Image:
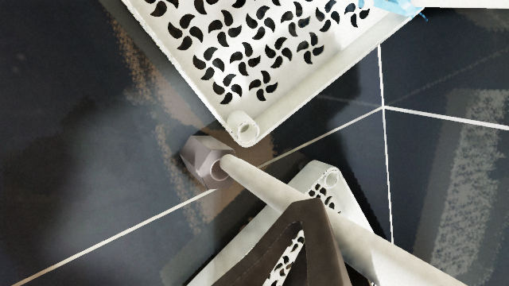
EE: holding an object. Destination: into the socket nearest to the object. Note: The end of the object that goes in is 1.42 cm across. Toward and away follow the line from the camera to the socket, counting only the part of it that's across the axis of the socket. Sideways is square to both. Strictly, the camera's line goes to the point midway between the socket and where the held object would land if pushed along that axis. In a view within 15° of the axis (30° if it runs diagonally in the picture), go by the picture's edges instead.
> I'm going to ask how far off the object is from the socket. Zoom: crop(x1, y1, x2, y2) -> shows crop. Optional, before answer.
crop(180, 120, 280, 220)
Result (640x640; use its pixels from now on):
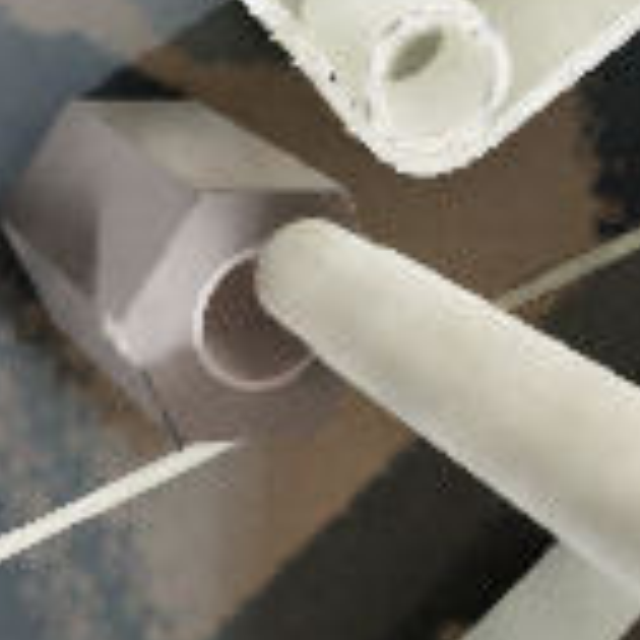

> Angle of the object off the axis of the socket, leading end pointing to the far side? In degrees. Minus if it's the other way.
4
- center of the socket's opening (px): (264, 317)
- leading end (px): (304, 270)
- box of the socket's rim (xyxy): [201, 253, 325, 381]
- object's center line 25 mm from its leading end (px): (394, 329)
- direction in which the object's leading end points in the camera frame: [-0.45, -0.19, 0.87]
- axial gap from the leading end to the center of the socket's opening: 0.8 mm
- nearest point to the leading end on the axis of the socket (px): (267, 319)
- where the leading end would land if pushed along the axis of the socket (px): (301, 268)
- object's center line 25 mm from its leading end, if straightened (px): (403, 339)
